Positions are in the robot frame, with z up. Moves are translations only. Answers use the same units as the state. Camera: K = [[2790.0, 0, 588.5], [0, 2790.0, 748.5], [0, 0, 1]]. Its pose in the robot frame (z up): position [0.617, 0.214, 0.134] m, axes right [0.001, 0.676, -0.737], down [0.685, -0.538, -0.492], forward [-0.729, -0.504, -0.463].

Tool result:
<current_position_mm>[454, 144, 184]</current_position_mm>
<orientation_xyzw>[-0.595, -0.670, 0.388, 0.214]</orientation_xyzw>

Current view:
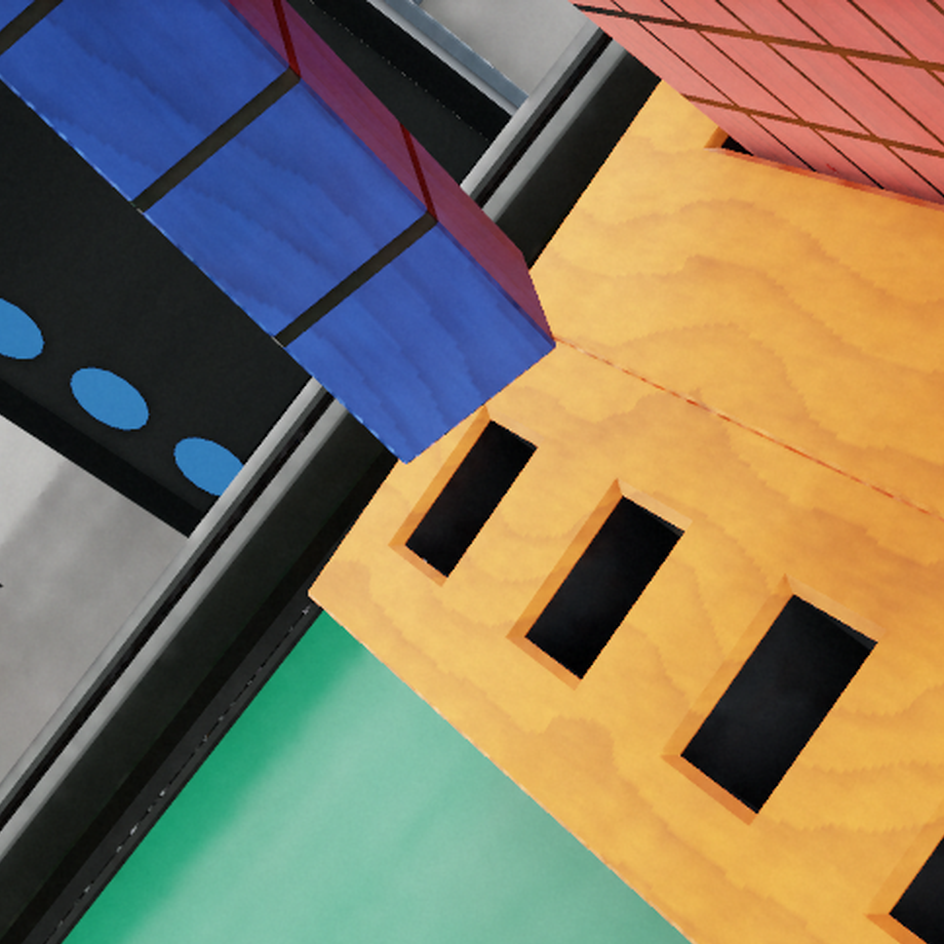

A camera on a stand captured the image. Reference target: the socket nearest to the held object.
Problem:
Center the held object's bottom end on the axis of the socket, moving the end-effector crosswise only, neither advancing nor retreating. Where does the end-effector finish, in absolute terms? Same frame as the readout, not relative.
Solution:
[464, 142, 184]
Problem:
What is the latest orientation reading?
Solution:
[-0.595, -0.670, 0.388, 0.214]
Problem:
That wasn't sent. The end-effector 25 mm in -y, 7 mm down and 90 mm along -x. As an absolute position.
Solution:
[364, 119, 177]
